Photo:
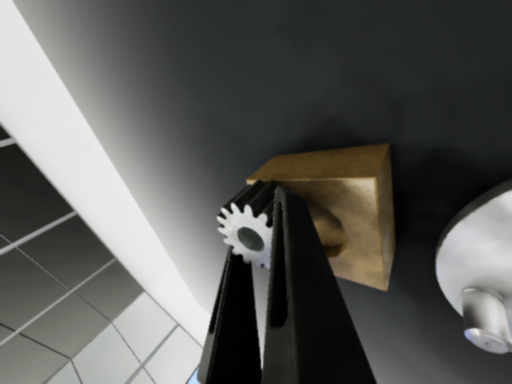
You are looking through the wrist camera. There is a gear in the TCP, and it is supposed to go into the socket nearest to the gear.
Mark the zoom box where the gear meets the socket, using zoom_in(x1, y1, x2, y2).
zoom_in(160, 70, 400, 310)
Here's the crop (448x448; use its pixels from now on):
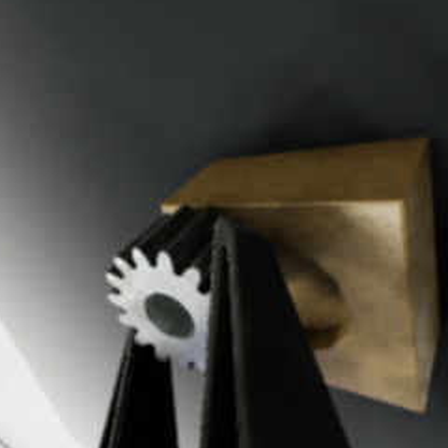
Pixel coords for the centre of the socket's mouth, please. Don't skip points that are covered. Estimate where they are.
[272, 297]
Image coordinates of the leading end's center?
[210, 264]
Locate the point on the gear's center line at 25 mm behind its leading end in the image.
[168, 317]
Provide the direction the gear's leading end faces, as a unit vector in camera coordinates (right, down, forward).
[0.51, -0.48, 0.72]
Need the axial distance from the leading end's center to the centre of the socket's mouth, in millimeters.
4.4 mm
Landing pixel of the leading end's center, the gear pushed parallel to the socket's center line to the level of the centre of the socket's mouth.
[218, 256]
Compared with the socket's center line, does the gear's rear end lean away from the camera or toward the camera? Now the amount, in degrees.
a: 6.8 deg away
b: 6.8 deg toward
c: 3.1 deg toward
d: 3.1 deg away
b
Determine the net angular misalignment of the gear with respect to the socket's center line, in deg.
7.2 deg
